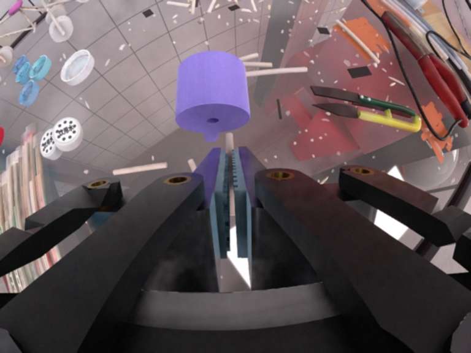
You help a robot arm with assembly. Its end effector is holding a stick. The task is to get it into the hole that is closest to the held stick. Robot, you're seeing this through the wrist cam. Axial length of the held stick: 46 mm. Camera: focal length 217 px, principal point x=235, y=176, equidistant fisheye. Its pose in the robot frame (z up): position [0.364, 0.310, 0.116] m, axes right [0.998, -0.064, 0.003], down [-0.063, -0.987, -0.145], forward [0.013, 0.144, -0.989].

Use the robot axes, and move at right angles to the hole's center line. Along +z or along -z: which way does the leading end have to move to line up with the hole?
+z
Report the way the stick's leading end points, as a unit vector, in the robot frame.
[0.01, 1.00, -0.02]
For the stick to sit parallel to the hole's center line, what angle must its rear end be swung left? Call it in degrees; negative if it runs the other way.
-1
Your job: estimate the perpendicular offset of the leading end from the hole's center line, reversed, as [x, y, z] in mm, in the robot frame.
[-8.8, 0.0, 3.2]
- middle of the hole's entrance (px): x=212, y=120
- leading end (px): x=229, y=133
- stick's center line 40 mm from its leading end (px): x=232, y=204
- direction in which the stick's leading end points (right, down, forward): [-0.05, -0.99, 0.16]
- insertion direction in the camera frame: [-0.06, -0.99, 0.14]
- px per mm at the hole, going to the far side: 0.7
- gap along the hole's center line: 7.3 mm
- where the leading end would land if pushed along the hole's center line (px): x=228, y=121
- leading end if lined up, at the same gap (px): x=213, y=132
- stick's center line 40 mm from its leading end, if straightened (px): x=233, y=204
